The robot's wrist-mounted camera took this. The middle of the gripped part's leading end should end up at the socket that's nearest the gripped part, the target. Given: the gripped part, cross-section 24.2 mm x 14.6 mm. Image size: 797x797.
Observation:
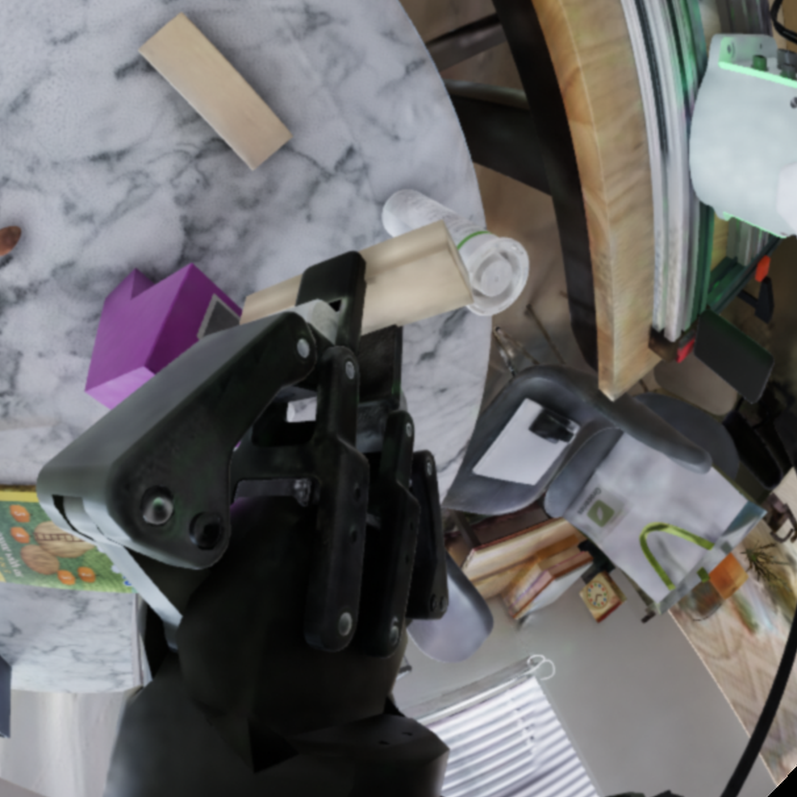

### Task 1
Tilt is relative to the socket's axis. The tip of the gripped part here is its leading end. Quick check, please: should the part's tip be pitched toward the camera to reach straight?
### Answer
No
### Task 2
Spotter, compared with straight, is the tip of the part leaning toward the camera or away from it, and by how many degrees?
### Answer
Toward the camera, 4°
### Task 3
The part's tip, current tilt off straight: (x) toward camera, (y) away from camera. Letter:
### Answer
x
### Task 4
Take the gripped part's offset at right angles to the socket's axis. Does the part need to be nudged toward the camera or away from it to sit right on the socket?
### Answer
Toward it
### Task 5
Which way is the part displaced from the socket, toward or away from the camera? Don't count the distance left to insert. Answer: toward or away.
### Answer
away
